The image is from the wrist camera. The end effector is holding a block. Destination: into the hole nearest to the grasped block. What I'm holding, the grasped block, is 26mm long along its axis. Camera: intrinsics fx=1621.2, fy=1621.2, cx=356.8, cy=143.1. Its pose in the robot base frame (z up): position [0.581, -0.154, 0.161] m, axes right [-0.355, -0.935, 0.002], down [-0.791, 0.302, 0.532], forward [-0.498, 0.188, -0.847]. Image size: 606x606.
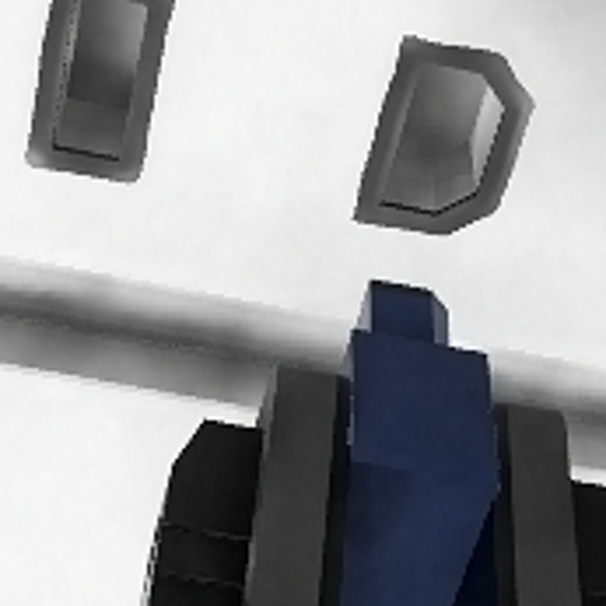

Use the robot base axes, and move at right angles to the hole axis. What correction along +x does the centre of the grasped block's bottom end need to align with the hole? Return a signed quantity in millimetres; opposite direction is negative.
4
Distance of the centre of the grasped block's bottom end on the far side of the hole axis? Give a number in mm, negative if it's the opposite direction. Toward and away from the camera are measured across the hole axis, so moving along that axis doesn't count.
6
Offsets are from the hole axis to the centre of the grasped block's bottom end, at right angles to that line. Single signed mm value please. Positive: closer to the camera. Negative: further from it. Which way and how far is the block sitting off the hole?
-6
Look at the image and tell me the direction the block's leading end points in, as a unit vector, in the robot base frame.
[0.01, -0.01, -1.00]
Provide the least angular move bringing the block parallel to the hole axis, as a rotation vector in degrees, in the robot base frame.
[1, 1, 0]
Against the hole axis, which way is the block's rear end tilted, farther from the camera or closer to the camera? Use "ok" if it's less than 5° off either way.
ok
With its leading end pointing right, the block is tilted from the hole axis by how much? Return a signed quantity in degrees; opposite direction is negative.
0
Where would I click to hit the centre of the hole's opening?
[444, 145]
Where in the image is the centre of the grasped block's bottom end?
[390, 352]
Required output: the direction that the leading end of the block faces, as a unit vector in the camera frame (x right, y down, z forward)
[0.01, -0.55, 0.84]
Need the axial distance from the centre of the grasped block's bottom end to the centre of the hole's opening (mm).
26
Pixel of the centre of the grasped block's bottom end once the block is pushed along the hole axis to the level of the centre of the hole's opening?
[386, 196]
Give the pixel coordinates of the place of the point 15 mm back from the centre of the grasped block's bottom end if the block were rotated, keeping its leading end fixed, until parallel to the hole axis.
[394, 462]
